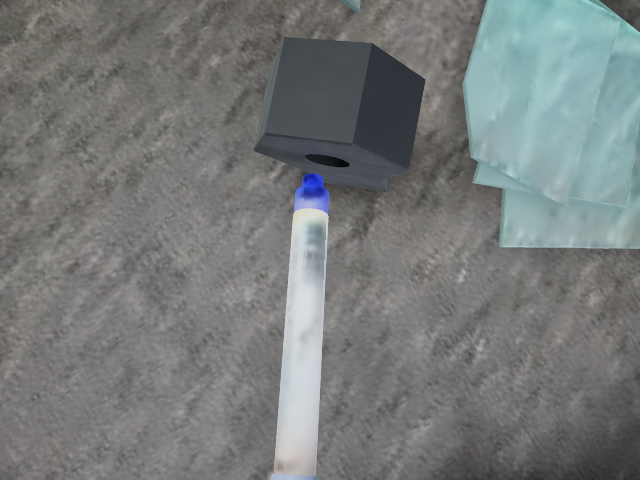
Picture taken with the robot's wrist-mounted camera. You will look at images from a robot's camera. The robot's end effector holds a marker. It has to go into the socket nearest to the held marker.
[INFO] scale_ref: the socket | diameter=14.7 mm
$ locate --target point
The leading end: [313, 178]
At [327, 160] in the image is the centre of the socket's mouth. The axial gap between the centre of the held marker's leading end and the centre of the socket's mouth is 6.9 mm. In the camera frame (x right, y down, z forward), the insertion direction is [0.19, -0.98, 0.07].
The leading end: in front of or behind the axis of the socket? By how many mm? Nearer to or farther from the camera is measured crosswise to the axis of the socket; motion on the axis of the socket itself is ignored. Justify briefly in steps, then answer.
Leading end at [313, 178], socket at [327, 160]
Gap along the axis ≈ 6.9 mm
Pushed straight in, it lands at [317, 157]
Its miss has a component of 1.2 px toward the viewer
Scale that way ≈ 0.67 px/mm
Offset = 1.2 / 0.67 = 1.8 mm
Answer: in front, 1.8 mm
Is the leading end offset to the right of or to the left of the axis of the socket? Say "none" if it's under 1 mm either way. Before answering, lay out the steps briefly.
Leading end at [313, 178], socket at [327, 160]
Gap along the axis ≈ 6.9 mm
Pushed straight in, it lands at [317, 157]
Its miss has a component of 10.6 px to the left
Scale that way ≈ 3.11 px/mm
Offset = 10.6 / 3.11 = 3.4 mm
Answer: left
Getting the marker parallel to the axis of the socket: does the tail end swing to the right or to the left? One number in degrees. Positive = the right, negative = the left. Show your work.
Leading end at [313, 178]
50 mm back along its center line: [303, 333]
If it were straight, that would be at [282, 333]
The difference has a component of 20.4 px to the right
At about 3.35 px/mm, that's 20.4 / 3.35 = 6.1 mm
Its tail end leans asin(6.1 / 50) = 7° that way, so its leading end points to the left
Answer: -7
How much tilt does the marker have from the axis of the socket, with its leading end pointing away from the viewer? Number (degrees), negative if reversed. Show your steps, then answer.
If it were straight, the marker would be seen about 80° from end-on
It's seen about 61° from end-on
Its tail end leans 80 - 61 = 19° toward the viewer, so its leading end points away from the viewer
Answer: 19
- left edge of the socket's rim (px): [304, 156]
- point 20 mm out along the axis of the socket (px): [315, 221]
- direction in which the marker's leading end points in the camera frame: [0.05, -0.92, 0.38]
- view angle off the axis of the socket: 78°
